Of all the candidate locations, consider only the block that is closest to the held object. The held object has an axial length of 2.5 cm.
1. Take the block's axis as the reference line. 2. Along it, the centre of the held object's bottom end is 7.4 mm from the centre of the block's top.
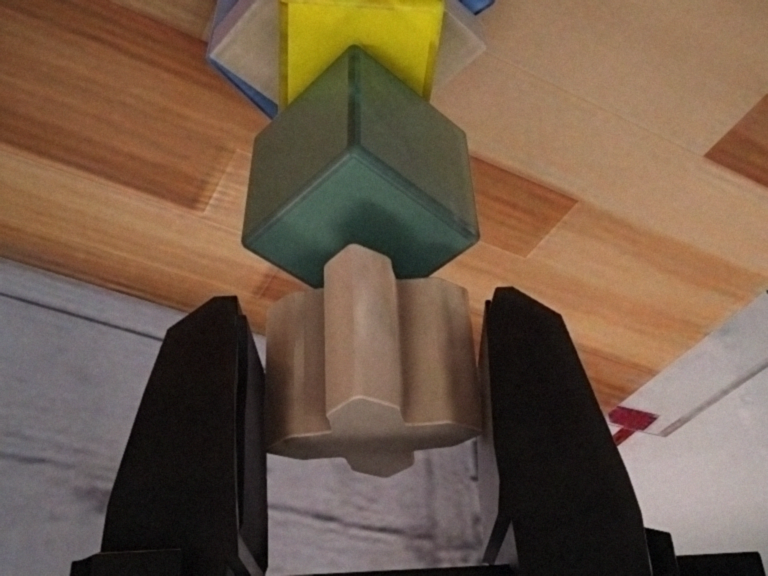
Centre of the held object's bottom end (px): (367, 299)
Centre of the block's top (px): (361, 245)
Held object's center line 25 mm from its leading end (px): (373, 442)
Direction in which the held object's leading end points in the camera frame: [-0.05, -0.86, 0.52]
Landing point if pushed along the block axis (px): (366, 266)
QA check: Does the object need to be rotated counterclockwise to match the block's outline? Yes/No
No
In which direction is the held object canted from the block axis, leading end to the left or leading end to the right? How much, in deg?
Left, 1°
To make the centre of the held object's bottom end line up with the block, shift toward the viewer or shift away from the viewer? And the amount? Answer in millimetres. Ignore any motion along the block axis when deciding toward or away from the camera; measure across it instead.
Toward, 5.1 mm
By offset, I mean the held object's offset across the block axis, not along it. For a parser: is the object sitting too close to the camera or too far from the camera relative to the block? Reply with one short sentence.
It is too far from the camera.
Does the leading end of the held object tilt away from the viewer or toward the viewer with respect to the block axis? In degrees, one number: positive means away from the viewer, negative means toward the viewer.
-11
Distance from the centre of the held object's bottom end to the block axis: 5.2 mm
